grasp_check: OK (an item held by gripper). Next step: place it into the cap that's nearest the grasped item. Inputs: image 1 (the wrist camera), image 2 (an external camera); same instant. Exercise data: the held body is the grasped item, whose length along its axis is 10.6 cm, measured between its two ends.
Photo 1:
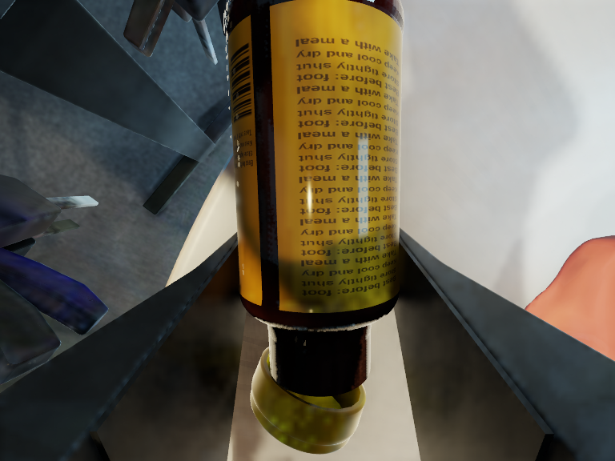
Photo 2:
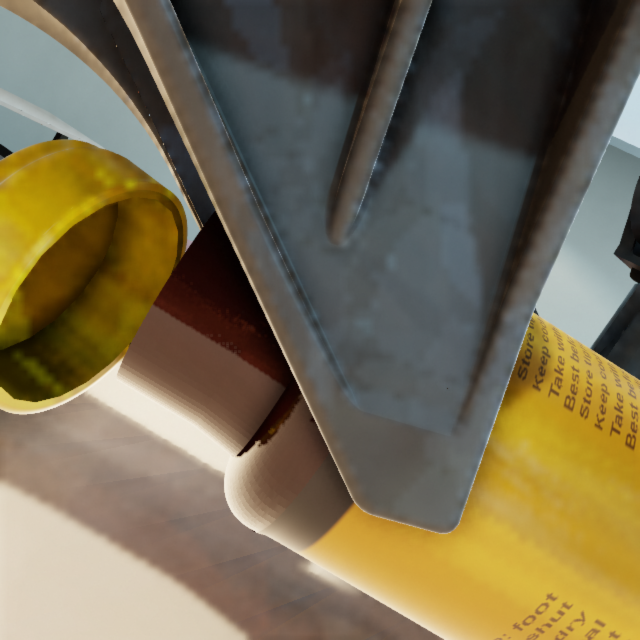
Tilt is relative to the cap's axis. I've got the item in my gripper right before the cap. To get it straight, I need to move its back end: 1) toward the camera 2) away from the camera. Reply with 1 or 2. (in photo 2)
1
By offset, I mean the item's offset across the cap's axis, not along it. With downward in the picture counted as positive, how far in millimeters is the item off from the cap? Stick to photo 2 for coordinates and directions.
-9.4 mm
